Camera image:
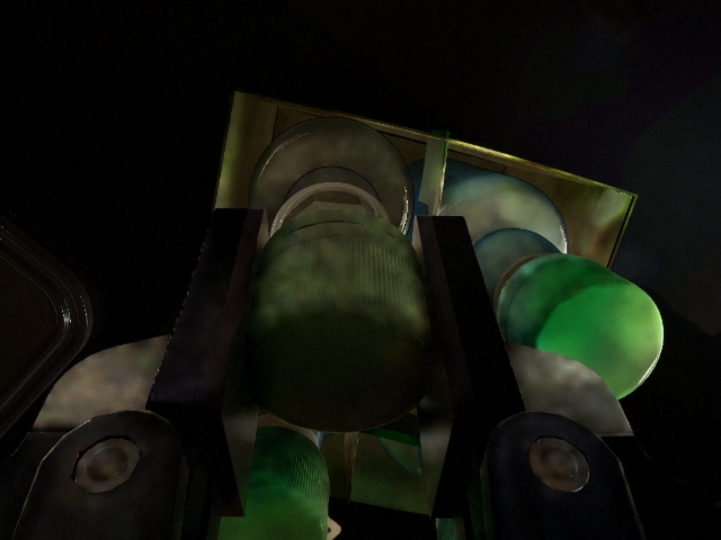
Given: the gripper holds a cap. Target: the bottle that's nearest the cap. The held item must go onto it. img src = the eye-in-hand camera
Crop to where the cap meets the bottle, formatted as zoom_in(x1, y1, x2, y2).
zoom_in(190, 140, 490, 440)
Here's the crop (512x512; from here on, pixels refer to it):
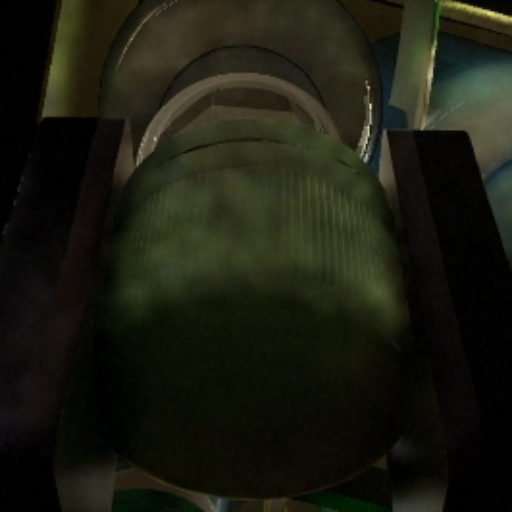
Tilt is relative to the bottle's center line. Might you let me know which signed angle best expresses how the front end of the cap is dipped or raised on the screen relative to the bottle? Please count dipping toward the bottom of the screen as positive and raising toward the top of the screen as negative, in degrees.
-23°
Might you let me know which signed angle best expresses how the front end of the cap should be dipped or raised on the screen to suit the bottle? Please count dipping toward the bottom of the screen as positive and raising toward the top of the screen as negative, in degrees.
+23°
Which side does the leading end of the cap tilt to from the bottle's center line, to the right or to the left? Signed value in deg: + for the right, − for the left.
1
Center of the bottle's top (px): [244, 203]
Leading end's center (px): [254, 233]
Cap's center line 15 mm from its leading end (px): [253, 356]
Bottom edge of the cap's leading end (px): [256, 331]
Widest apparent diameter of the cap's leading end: 278 px
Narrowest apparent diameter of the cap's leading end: 214 px
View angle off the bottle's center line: 14°
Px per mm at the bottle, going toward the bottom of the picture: 9.6
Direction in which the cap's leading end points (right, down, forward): [-0.03, -0.62, 0.78]
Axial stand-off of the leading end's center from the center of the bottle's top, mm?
Unclear from nearly end-on: about 8 to 19 mm. A side view would help.
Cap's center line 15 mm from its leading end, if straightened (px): [257, 289]
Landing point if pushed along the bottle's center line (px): [252, 207]
